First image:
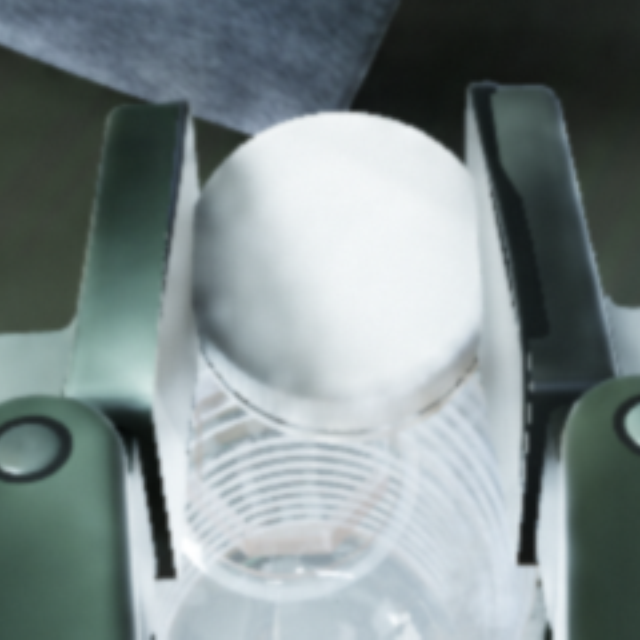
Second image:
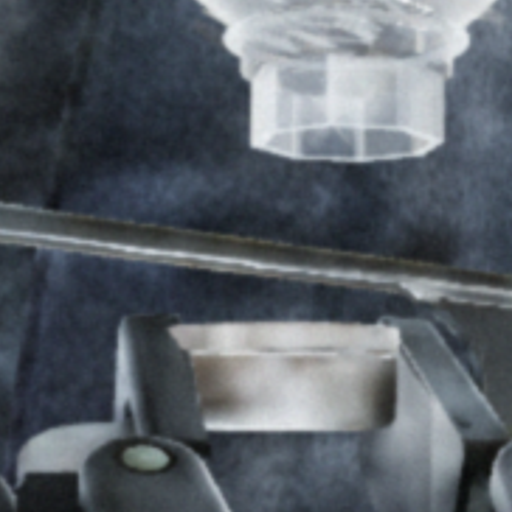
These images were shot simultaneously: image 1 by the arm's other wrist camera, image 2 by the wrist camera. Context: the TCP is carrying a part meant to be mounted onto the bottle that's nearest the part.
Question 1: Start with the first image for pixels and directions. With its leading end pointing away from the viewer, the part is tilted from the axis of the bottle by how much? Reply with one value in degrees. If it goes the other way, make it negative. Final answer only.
0
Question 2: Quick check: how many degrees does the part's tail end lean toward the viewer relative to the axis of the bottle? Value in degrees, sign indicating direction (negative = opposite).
0
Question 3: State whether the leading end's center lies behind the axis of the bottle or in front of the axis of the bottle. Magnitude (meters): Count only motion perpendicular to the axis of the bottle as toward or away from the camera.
0.0063 m behind
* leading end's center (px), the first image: x=342, y=297
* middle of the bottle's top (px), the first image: x=284, y=435
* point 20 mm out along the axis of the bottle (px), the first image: x=277, y=372
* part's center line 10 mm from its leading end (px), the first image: x=340, y=255
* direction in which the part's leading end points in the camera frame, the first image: [0.01, 0.42, 0.91]
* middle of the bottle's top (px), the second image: x=346, y=143
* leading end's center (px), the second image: x=281, y=329
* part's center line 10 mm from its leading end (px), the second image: x=281, y=412
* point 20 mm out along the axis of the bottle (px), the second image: x=345, y=311
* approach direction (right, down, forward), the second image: [0.03, -0.99, 0.11]
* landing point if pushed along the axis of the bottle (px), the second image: x=284, y=150
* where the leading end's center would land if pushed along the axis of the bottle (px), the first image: x=342, y=374
